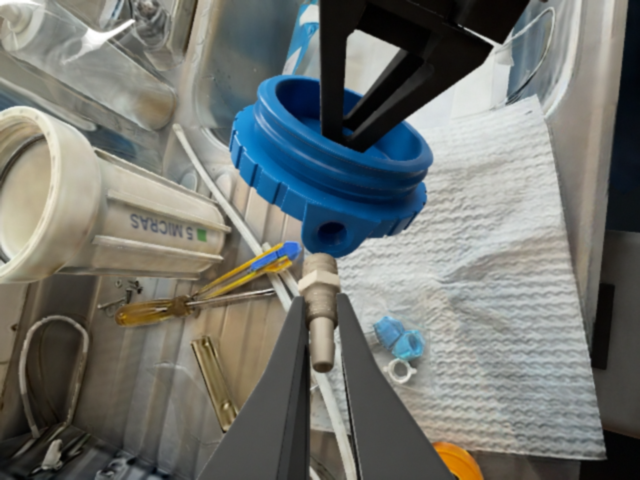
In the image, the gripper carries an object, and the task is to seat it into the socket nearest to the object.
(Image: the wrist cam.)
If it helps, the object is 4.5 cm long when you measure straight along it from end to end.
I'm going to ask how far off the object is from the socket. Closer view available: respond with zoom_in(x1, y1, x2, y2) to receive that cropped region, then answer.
zoom_in(190, 150, 460, 420)
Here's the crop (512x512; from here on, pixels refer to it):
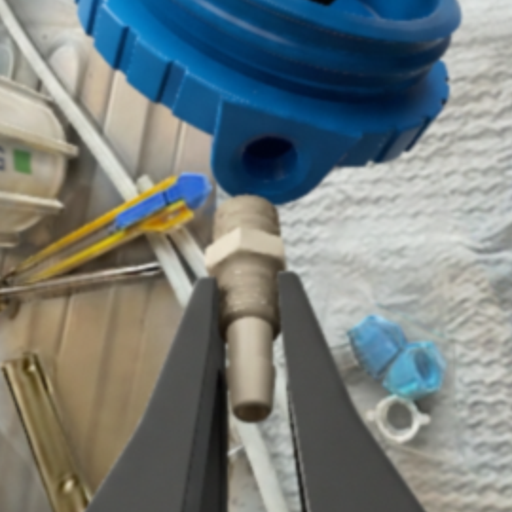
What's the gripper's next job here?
Swing the object's rear end 4° away from the viewer, pivoting on its leading end. Move the object 6.0 mm to the right and 5.6 mm away from the viewer. Then slide it straight in.
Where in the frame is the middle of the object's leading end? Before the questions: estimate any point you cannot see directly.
[246, 218]
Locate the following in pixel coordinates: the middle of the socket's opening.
[270, 164]
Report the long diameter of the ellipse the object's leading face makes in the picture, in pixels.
66
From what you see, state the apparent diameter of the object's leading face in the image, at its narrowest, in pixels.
50
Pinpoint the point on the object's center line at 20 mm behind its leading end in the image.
[248, 291]
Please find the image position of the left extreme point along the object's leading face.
[213, 220]
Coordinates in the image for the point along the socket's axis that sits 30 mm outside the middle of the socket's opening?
[279, 262]
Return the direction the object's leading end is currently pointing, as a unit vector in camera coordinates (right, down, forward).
[-0.02, -0.60, 0.80]
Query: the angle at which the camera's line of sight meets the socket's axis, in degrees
41
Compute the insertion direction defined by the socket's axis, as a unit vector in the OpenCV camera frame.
[-0.03, -0.66, 0.75]
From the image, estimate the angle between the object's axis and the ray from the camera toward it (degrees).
41
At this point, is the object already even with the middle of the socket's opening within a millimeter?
no
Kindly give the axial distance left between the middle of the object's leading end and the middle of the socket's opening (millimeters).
22.5
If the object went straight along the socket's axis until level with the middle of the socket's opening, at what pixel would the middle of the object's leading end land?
[243, 148]
